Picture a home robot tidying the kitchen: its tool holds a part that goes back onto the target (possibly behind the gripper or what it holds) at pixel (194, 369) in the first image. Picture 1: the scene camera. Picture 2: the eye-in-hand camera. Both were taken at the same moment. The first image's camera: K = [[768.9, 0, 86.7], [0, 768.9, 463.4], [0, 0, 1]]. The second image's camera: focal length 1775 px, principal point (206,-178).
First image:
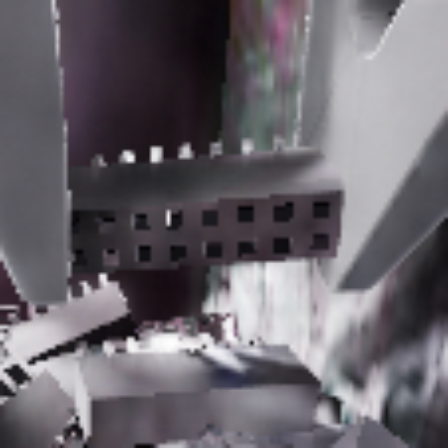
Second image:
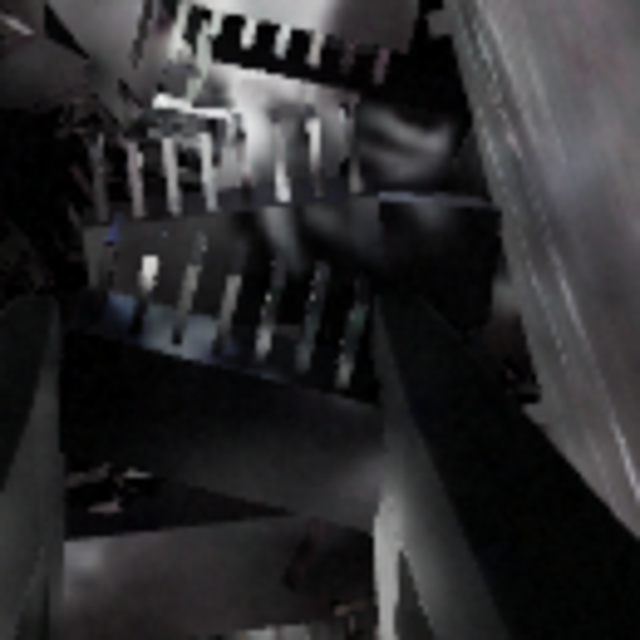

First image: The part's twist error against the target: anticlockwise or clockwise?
The twist error is clockwise.
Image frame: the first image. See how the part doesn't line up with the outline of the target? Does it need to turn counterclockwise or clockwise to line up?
counterclockwise
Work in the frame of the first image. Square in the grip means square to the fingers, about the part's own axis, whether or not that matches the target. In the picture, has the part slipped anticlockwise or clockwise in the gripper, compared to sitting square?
clockwise
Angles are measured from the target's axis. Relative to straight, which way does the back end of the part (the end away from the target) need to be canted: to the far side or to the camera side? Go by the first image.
Far side
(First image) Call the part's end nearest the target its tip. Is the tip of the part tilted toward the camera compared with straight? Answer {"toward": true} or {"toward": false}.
{"toward": false}
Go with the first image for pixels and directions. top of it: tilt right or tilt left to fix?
right
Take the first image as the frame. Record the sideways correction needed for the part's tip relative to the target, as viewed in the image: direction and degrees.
Left, 7°
